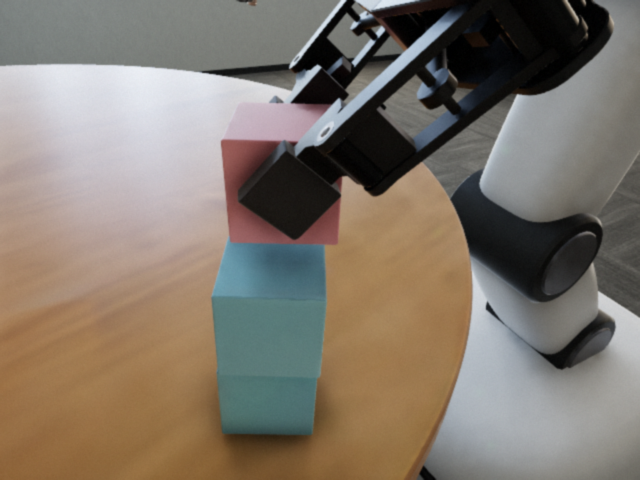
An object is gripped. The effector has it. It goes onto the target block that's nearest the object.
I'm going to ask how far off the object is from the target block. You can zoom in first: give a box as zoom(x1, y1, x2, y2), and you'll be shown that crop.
zoom(140, 60, 460, 380)
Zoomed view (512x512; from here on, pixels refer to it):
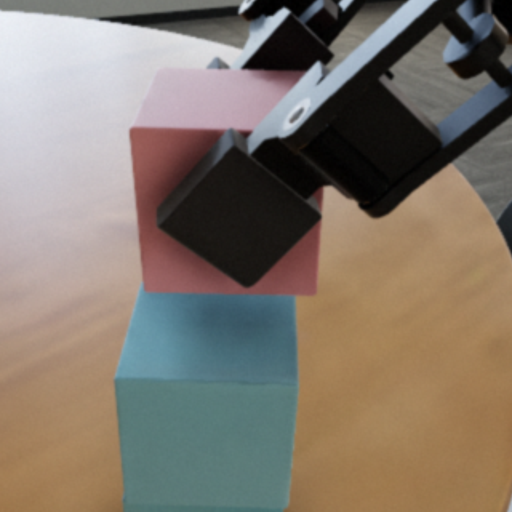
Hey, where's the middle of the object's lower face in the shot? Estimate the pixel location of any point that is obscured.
[235, 251]
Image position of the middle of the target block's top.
[213, 327]
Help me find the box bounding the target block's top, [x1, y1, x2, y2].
[111, 278, 300, 386]
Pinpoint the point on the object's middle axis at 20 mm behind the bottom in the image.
[233, 152]
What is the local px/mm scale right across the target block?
5.6
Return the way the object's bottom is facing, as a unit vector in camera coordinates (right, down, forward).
[-0.03, 0.83, 0.55]
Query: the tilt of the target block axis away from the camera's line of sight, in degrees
53.4
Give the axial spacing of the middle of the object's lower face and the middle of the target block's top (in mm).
8
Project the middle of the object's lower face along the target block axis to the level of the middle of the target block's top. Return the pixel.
[234, 284]
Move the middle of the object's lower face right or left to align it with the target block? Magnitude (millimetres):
4 mm left
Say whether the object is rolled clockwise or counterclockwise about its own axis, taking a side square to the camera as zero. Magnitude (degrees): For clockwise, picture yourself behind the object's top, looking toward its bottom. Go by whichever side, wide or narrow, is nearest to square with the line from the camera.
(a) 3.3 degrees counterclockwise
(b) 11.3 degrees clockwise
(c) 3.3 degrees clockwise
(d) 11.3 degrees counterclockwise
c
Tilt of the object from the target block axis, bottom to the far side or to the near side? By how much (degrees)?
0.1 degrees to the far side
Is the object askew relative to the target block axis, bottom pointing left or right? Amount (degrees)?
1.5 degrees right
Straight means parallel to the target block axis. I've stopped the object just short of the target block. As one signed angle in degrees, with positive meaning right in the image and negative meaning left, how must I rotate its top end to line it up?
1.5°
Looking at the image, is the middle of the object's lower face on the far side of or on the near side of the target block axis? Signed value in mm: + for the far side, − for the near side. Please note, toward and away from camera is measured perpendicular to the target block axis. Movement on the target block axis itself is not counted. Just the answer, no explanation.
+14
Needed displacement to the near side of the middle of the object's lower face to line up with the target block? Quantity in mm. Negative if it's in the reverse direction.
+14
